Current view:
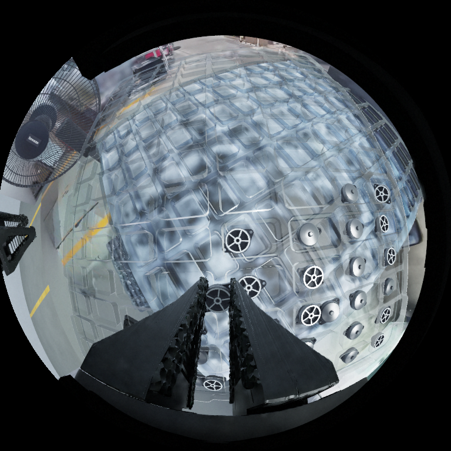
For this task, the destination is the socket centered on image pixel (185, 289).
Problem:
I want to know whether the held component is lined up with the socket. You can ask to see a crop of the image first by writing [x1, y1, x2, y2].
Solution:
[90, 210, 280, 400]
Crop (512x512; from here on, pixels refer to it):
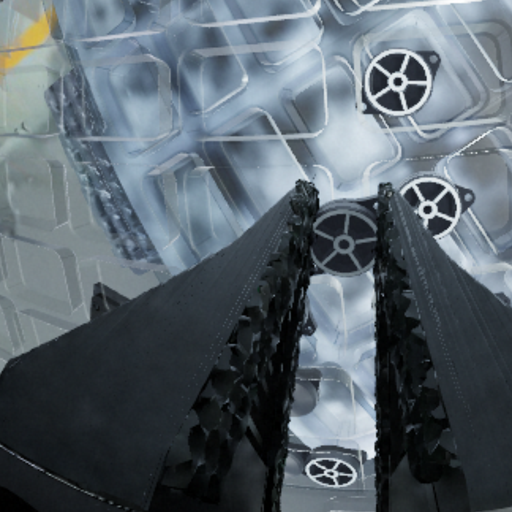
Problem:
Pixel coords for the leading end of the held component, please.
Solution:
(345, 234)
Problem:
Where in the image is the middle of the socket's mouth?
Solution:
(256, 214)
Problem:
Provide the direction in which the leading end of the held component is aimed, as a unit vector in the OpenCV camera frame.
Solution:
[0.01, 0.08, 1.00]
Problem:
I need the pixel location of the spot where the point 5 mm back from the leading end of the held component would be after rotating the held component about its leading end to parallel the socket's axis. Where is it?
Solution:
(342, 240)
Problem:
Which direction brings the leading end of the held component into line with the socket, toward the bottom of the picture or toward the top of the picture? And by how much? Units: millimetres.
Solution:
2 mm up
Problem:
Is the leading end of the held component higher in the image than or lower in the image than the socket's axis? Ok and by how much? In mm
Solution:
2 mm lower
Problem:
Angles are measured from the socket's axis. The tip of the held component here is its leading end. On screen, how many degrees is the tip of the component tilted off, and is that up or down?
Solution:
5°, up
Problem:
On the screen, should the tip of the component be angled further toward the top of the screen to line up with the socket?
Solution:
No
